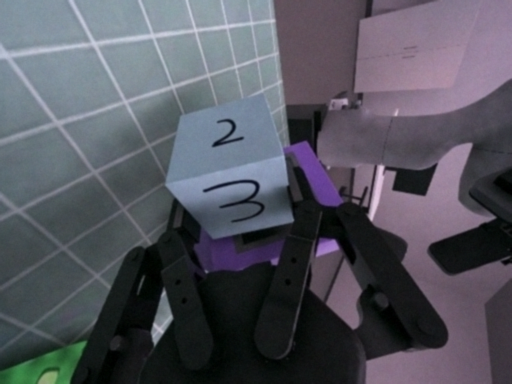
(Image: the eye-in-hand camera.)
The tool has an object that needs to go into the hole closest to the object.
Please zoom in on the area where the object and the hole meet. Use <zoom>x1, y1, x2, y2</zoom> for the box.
<zoom>130, 40, 330, 240</zoom>
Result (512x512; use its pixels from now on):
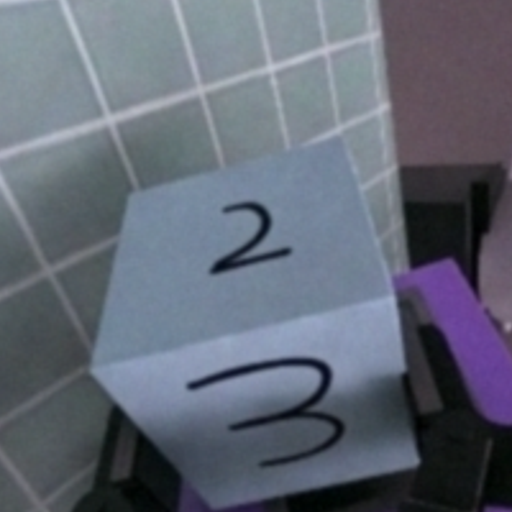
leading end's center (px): (303, 399)
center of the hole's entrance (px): (353, 400)
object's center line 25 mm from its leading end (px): (283, 352)
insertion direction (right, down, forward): [0.18, 0.53, 0.83]
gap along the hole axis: 6 mm
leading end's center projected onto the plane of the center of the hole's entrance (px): (306, 408)
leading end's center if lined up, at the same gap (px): (351, 390)

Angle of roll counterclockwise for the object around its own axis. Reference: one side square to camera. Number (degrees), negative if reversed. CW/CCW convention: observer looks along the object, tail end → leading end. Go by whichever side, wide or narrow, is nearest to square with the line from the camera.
-12

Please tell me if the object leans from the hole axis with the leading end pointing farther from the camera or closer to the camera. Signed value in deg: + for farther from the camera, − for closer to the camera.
-6

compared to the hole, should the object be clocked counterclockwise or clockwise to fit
counterclockwise

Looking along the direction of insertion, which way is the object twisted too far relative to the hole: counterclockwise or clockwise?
clockwise

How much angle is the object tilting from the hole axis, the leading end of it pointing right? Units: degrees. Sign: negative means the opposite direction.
0
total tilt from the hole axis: 6°
